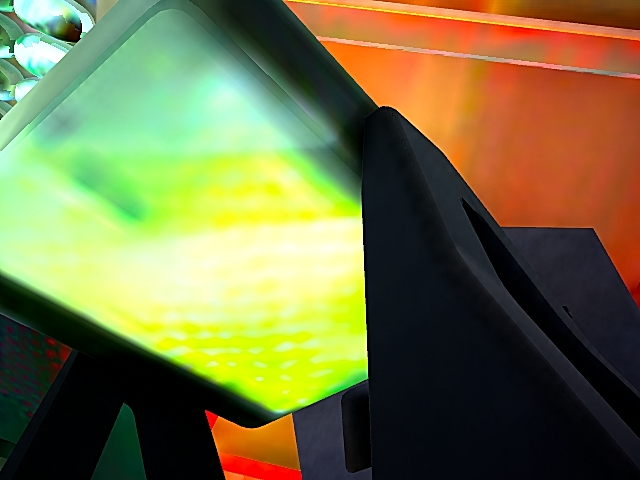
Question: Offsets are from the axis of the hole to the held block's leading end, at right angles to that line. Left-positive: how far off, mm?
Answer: 3.8 mm

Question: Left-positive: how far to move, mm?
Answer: -3.8 mm

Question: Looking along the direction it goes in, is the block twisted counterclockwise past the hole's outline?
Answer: No.

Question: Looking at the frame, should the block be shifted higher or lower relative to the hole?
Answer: Lower

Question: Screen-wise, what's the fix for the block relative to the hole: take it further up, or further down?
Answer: Take it further down on the screen.

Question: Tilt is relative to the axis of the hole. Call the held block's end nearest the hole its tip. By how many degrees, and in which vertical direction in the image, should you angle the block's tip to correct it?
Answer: 9° up

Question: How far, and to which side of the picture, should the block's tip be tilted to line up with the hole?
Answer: 10° to the left

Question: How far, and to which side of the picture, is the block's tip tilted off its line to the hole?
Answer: 10° to the right
